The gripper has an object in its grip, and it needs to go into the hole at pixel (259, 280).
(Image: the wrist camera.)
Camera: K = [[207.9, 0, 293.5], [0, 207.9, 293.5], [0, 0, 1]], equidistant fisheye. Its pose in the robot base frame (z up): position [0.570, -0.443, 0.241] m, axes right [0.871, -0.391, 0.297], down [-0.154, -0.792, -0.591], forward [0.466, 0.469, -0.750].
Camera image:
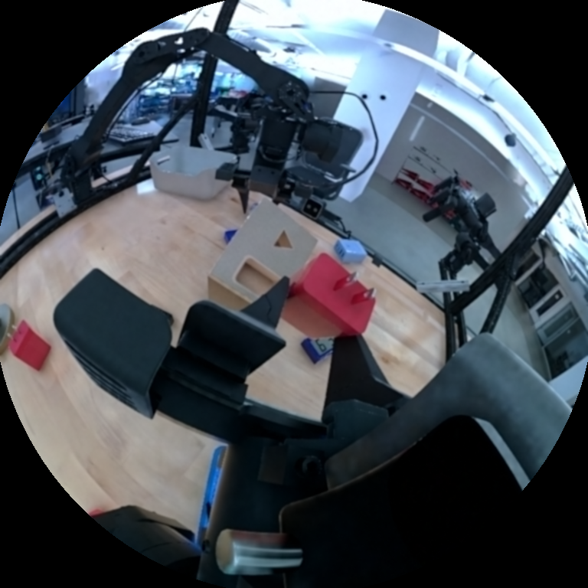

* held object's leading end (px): x=298, y=310
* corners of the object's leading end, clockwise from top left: x=283, y=279, x=327, y=312, x=313, y=341, x=265, y=307
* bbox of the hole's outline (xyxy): [233, 256, 283, 303]
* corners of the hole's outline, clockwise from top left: x=248, y=256, x=283, y=280, x=270, y=303, x=233, y=279
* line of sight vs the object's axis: 28°
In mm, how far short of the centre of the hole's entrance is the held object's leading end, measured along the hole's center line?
Unclear from this far: roughly 59 to 81 mm. A closer look would settle it.
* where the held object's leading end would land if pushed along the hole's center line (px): x=267, y=305
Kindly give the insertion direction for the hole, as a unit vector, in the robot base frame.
[0.00, 0.61, -0.79]
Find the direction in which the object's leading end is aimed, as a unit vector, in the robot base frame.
[0.01, 0.39, -0.92]
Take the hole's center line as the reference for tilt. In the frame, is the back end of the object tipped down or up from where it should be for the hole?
up
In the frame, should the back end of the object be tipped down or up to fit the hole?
down
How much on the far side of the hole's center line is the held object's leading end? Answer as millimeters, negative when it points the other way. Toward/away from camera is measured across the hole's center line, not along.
9.3
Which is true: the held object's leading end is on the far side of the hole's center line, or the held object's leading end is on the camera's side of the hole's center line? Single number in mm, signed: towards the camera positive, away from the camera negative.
-9.3
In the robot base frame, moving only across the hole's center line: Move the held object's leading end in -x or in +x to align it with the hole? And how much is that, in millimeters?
-x, 4.7 mm
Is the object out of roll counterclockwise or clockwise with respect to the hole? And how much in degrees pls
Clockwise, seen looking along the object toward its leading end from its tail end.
clockwise, 6°
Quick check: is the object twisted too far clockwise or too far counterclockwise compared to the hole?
clockwise
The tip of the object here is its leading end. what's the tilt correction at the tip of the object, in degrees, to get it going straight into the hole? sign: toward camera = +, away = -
+3°
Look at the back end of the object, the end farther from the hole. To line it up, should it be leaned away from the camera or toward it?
Away
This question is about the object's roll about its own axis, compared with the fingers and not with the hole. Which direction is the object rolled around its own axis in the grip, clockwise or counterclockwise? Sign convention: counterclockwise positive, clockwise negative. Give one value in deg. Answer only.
-7
